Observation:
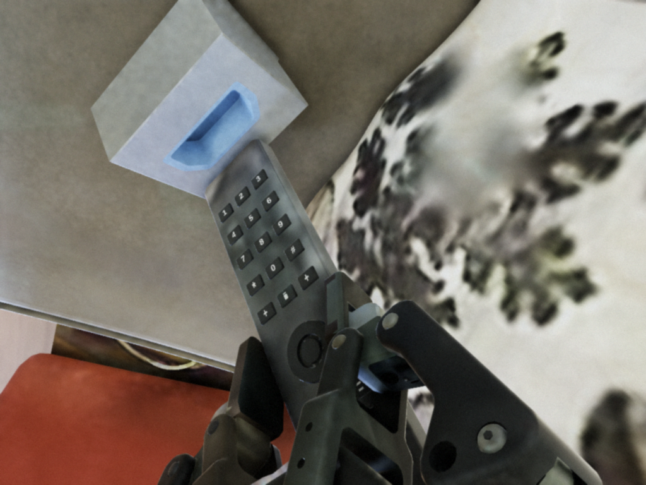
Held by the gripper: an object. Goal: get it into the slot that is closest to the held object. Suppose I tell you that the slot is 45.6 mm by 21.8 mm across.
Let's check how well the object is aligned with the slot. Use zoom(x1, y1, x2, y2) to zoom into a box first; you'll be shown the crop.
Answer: zoom(90, 50, 470, 430)
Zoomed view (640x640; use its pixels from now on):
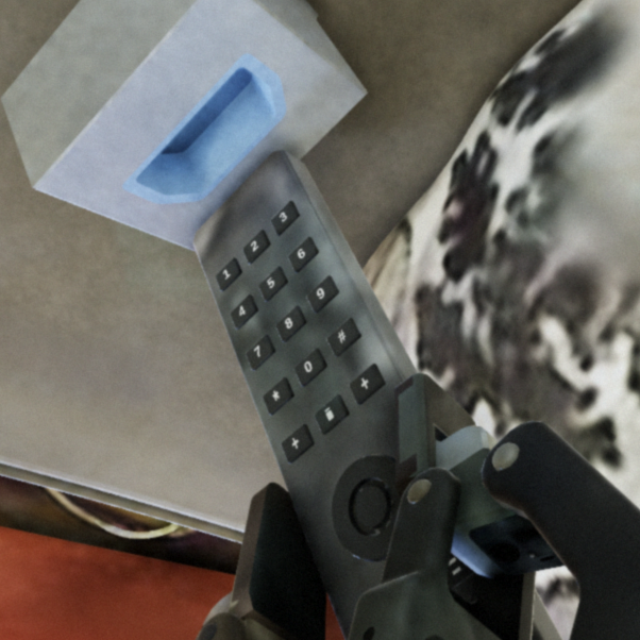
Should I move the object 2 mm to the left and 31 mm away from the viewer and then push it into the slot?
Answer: No. That move goes the wrong way. Tilt the object's tail end 2° to the right and 5° away from the viewer, pivoting on its leading end. Shift the object 2 mm to the left and 31 mm toward the viewer. Then guide it straight in.
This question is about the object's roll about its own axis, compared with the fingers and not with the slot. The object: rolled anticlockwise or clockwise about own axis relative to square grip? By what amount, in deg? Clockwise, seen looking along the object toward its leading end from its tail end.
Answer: anticlockwise, 1°
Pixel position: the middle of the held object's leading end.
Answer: [255, 205]
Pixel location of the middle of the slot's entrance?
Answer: [213, 140]
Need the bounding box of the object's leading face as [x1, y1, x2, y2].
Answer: [193, 147, 306, 249]
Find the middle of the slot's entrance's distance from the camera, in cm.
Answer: 23.1 cm
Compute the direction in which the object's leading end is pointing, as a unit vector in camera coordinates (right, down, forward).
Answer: [-0.41, -0.73, 0.54]
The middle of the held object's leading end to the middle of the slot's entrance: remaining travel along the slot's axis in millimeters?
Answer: 2 mm
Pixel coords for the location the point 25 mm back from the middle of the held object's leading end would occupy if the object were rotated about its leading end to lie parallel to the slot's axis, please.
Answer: [285, 261]
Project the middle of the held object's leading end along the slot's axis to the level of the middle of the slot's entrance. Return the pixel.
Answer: [252, 200]
